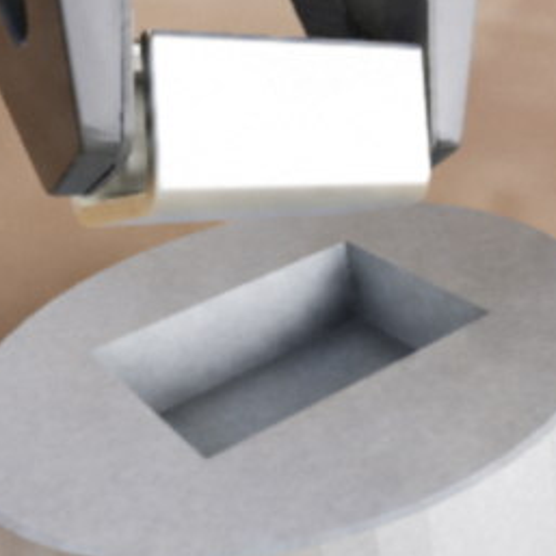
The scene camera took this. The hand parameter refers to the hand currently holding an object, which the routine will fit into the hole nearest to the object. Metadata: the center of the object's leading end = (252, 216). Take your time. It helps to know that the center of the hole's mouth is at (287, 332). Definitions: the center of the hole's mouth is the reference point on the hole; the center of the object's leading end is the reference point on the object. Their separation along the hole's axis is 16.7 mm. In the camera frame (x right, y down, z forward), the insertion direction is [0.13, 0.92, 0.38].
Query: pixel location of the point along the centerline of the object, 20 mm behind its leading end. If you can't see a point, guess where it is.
(240, 39)
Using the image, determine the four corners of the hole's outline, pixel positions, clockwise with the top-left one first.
(89, 351), (345, 240), (491, 312), (205, 460)
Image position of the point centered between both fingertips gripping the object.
(271, 169)
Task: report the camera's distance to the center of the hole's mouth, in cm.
13.7 cm
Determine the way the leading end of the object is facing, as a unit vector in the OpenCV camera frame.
[0.07, 1.00, -0.05]
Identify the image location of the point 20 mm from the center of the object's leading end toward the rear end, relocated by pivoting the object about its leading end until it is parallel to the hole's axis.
(215, 44)
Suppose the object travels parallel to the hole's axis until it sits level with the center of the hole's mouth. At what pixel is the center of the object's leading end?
(279, 343)
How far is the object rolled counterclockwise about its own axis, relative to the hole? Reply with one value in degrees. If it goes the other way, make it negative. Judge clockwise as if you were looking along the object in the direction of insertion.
0.3
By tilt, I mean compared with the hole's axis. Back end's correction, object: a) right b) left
b
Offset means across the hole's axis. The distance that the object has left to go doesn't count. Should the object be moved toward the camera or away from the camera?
away from the camera
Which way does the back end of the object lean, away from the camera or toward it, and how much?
Away from the camera, 24.3 degrees.
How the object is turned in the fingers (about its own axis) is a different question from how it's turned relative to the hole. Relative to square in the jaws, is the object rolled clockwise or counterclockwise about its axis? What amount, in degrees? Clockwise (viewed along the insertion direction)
counterclockwise, 1.9°
